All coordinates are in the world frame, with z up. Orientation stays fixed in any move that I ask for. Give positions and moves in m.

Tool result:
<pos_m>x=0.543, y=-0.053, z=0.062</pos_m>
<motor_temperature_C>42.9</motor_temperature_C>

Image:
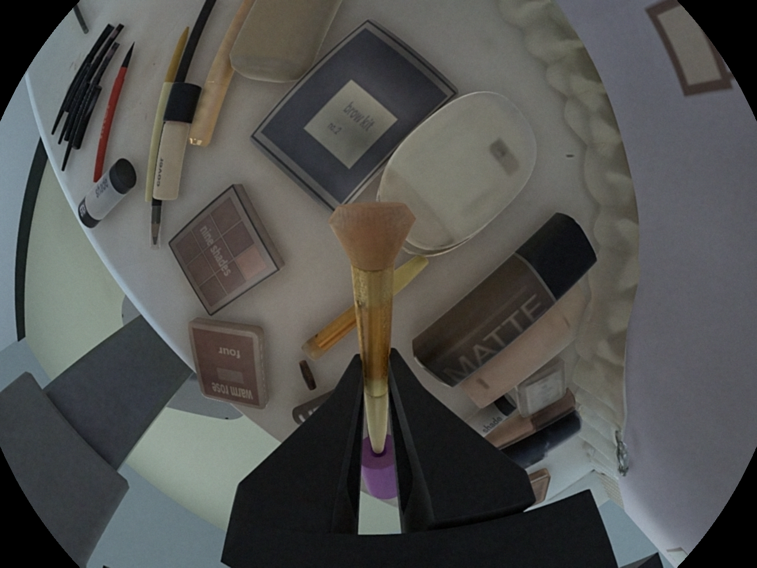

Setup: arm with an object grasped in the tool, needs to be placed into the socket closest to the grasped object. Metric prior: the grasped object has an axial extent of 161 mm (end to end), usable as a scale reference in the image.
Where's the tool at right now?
x=0.543, y=-0.053, z=0.062
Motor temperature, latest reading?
42.9 C
